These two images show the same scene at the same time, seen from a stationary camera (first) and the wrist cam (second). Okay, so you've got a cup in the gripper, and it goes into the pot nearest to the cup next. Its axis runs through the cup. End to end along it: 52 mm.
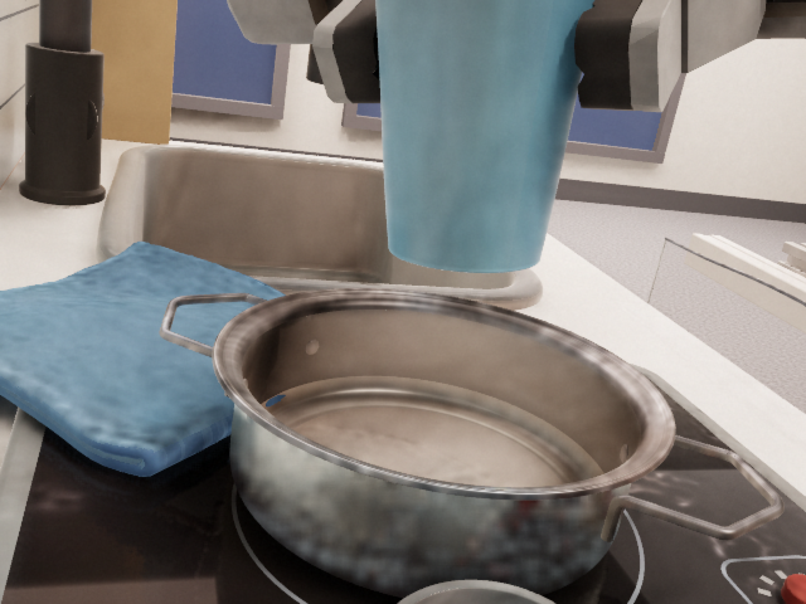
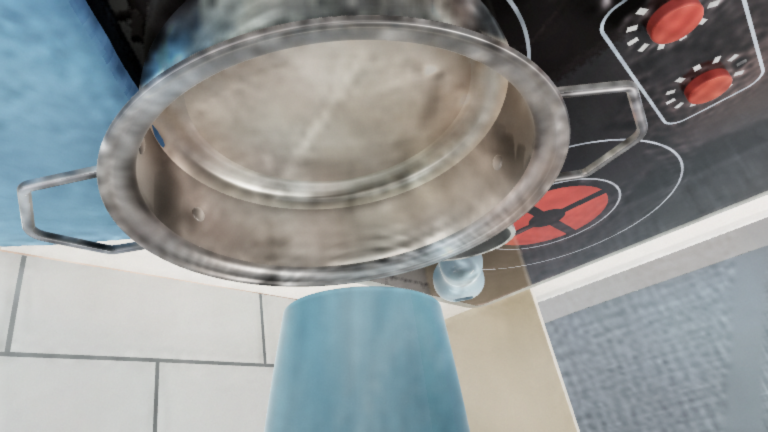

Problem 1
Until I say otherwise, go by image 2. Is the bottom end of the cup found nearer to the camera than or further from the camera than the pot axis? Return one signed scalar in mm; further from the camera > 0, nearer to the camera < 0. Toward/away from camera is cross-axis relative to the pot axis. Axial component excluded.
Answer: 0.7

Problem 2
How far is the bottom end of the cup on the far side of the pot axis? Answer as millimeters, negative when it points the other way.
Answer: 0.7
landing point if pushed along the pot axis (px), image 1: (442, 367)
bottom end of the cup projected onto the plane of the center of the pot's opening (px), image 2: (346, 201)

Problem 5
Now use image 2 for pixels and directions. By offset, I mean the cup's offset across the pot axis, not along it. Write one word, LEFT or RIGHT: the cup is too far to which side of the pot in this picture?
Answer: RIGHT

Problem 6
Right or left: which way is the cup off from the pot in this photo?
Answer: It's off to the right.
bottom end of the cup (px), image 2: (362, 313)
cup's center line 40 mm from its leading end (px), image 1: (480, 54)
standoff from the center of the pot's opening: 26.7 mm
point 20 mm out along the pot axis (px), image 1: (455, 281)
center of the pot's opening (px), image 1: (439, 365)
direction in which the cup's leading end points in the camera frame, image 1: [-0.06, 0.95, 0.30]
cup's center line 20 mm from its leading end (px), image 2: (366, 419)
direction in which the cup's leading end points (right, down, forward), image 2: [-0.06, -0.88, 0.48]

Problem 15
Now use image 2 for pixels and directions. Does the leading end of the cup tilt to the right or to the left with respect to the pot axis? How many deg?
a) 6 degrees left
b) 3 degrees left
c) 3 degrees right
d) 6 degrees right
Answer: d

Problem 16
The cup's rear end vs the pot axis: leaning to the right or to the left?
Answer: left
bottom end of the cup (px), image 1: (463, 253)
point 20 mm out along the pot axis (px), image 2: (354, 281)
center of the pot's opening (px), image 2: (342, 200)

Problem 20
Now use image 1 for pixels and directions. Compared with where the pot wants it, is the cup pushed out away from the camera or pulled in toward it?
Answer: Pulled in

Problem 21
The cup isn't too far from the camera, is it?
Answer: No, it isn't.
